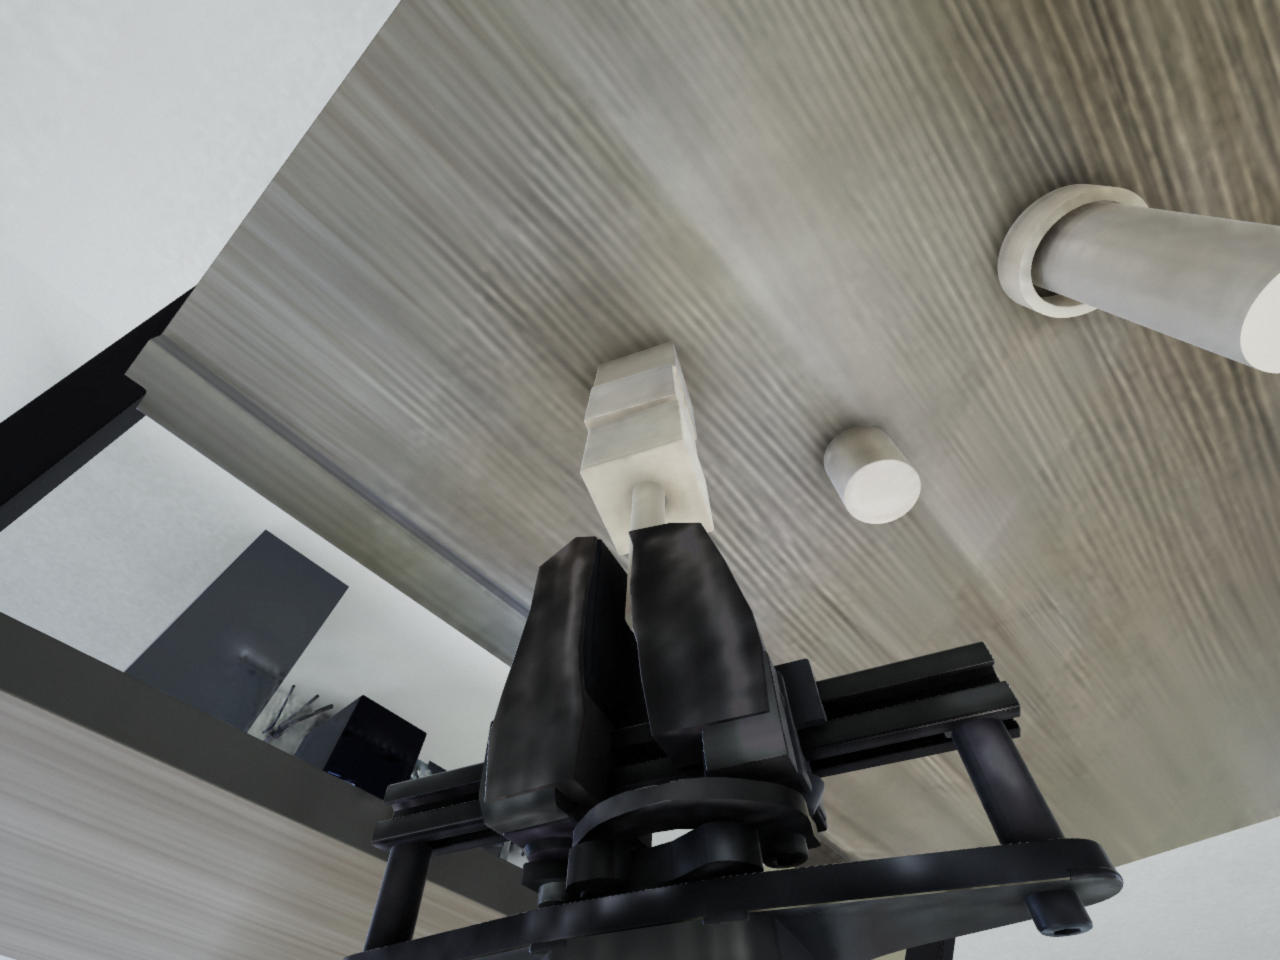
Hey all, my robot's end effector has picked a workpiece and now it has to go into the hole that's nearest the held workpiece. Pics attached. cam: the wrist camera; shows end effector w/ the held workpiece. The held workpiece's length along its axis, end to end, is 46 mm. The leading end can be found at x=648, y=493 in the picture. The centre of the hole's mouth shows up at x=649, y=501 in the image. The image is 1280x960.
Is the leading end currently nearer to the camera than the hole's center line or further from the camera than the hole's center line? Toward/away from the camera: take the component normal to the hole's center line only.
Nearer
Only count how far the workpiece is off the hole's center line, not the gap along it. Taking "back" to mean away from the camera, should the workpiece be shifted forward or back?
back
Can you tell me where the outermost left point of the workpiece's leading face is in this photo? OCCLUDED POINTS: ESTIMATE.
x=632, y=493
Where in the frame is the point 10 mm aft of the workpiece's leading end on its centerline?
x=648, y=515
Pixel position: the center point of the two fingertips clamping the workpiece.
x=639, y=566
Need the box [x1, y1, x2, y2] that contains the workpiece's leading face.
[632, 479, 664, 506]
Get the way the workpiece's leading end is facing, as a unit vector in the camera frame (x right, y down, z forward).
[0.02, -0.53, 0.85]
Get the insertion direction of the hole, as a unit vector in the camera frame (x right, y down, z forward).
[0.01, -0.51, 0.86]
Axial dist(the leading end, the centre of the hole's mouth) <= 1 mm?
Yes
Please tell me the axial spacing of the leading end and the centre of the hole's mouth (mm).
0.7 mm
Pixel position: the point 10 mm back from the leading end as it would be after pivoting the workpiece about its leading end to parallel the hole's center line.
x=648, y=514
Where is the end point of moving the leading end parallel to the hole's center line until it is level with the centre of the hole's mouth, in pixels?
x=648, y=492
